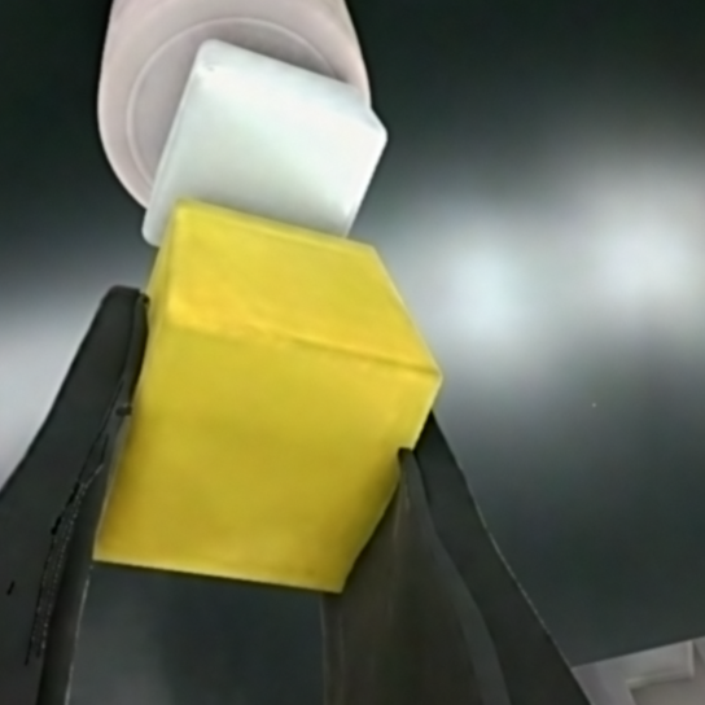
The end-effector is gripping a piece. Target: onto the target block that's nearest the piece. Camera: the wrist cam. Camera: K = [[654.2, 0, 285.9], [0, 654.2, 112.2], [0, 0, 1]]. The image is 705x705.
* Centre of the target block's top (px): (265, 191)
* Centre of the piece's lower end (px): (246, 311)
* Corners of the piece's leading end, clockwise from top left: (176, 194), (374, 245), (307, 415), (119, 378)
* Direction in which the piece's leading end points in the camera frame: [-0.12, -0.27, 0.96]
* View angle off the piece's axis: 33 degrees
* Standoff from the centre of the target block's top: 3.1 mm
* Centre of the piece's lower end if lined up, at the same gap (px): (266, 200)
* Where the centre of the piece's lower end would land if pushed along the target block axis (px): (245, 301)
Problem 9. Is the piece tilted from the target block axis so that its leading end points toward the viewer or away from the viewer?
Away
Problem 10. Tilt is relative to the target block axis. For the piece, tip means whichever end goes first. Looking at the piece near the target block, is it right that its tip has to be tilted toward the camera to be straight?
Yes
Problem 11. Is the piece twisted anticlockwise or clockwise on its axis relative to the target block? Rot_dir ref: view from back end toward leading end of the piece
Anticlockwise
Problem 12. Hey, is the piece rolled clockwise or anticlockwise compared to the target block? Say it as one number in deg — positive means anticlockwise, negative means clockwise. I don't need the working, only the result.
+2
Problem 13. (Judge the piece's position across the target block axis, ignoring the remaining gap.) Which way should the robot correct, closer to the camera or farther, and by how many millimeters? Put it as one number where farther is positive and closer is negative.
-20.4 mm
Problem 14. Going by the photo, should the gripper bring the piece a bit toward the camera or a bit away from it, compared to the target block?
A bit toward the camera, 20.4 mm.
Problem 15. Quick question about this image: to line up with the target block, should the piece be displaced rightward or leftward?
It should be displaced rightward.
